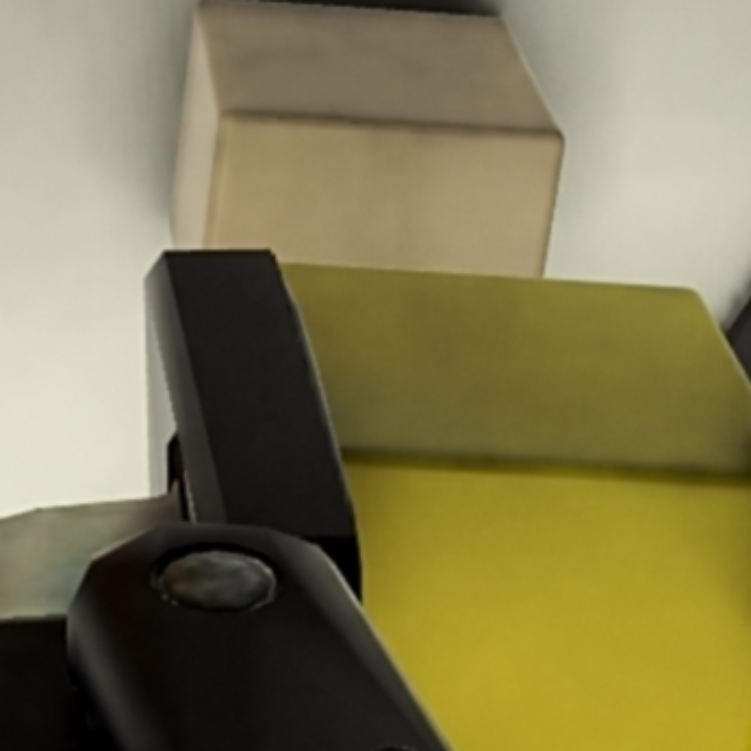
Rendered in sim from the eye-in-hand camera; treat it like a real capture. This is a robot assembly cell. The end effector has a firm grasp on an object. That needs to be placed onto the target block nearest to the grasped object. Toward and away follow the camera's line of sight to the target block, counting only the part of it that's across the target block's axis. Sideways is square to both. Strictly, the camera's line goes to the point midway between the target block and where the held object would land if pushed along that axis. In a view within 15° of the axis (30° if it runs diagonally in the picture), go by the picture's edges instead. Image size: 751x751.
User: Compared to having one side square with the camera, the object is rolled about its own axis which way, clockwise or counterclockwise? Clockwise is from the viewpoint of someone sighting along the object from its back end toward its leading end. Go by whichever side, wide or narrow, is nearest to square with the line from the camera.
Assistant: clockwise
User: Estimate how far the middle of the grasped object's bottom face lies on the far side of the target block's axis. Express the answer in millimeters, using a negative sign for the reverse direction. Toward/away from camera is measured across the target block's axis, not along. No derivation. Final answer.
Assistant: -3.4
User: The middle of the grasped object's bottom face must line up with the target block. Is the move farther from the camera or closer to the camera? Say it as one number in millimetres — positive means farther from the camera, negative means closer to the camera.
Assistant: 3.4
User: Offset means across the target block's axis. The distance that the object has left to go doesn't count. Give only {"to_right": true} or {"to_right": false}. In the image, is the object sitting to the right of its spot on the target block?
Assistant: {"to_right": false}
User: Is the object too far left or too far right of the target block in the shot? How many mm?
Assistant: Left, 1.9 mm
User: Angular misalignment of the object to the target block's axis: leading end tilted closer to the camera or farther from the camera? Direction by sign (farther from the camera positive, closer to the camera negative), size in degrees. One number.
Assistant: 1.3
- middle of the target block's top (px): (377, 255)
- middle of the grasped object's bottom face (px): (436, 479)
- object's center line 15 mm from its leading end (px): (480, 590)
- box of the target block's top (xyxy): [187, 110, 571, 394]
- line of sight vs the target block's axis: 24.6 degrees
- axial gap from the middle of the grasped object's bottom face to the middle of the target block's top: 42.8 mm
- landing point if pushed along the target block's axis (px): (338, 226)
